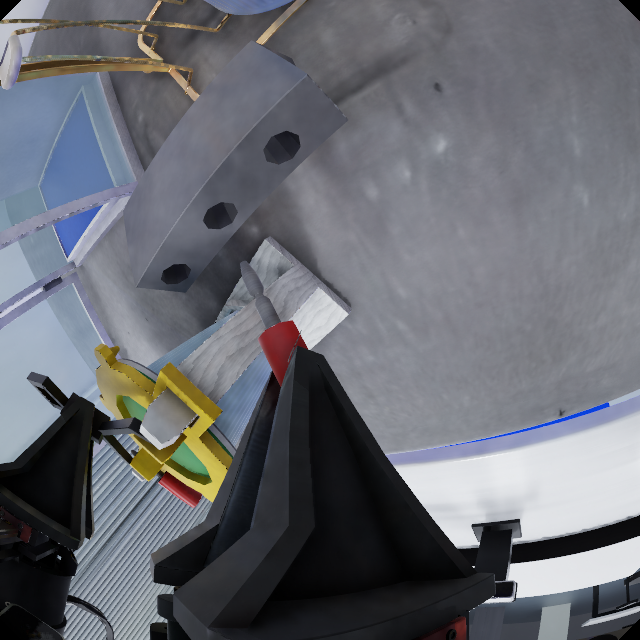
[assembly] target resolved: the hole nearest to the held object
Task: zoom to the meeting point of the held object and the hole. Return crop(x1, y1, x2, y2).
crop(150, 160, 410, 420)
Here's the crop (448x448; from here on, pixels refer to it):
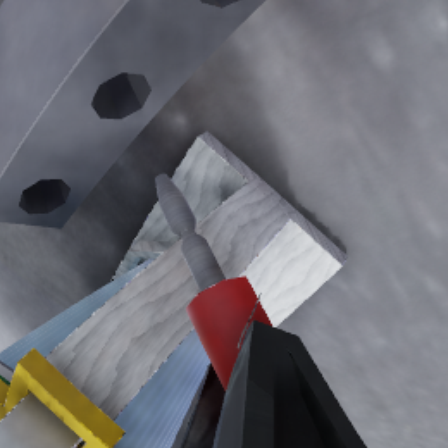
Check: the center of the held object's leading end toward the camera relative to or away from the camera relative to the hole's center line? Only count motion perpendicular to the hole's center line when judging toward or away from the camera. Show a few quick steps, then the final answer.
Leading end at (160, 176), hole at (121, 96)
Gap along the axis ≈ 26.0 mm
Pushed straight in, it lands at (126, 102)
Its miss has a component of 7.2 px away from the camera
Scale that way ≈ 2.64 px/mm
Offset = 7.2 / 2.64 = 2.7 mm
=> away
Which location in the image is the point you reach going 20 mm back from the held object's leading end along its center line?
(194, 247)
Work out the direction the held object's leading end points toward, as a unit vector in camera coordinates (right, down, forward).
[-0.47, -0.83, 0.29]
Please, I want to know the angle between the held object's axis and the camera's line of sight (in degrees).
56
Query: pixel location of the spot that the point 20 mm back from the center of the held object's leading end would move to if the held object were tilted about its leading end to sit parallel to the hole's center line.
(194, 246)
